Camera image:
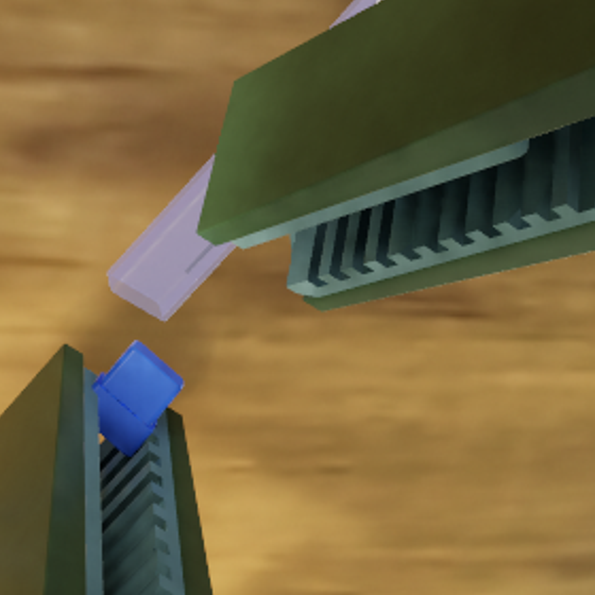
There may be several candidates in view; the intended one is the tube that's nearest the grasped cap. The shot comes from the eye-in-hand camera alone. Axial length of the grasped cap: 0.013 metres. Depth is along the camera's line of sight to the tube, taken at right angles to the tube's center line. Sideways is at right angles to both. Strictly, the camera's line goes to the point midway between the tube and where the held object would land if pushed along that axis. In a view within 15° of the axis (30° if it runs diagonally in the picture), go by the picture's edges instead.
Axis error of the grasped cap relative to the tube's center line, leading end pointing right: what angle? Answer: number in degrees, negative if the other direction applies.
-3
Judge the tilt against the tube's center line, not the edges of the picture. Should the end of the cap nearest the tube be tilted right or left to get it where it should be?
right
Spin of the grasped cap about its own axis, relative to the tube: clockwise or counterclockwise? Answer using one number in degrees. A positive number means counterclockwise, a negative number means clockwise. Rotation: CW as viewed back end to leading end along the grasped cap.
29
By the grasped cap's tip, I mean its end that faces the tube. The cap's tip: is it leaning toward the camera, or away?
away
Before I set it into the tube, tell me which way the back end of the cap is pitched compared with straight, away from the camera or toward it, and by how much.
Toward the camera by 5°
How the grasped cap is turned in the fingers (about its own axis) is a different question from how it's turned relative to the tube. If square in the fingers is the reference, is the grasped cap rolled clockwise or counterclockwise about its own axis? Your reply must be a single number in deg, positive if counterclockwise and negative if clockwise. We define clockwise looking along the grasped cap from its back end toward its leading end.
21
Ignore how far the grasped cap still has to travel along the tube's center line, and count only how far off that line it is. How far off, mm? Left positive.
-8.7 mm
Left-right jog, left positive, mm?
8.7 mm
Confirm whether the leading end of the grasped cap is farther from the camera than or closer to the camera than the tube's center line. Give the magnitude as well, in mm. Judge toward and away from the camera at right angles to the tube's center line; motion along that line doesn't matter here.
closer, 3.0 mm
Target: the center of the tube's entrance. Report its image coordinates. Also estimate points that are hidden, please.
(136, 297)
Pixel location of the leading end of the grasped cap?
(159, 363)
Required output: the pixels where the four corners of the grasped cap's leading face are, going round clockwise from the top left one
(136, 337), (186, 380), (182, 389), (131, 345)
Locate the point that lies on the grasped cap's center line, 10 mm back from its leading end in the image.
(115, 414)
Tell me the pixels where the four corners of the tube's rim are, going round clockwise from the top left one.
(109, 274), (158, 303), (162, 319), (112, 290)
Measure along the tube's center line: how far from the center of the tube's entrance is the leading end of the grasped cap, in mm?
3.3 mm
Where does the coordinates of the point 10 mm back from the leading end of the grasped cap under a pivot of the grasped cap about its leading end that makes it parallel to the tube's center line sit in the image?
(114, 410)
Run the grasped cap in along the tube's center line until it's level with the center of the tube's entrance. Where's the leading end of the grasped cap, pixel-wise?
(174, 347)
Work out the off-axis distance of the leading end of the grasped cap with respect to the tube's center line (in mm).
9.2 mm
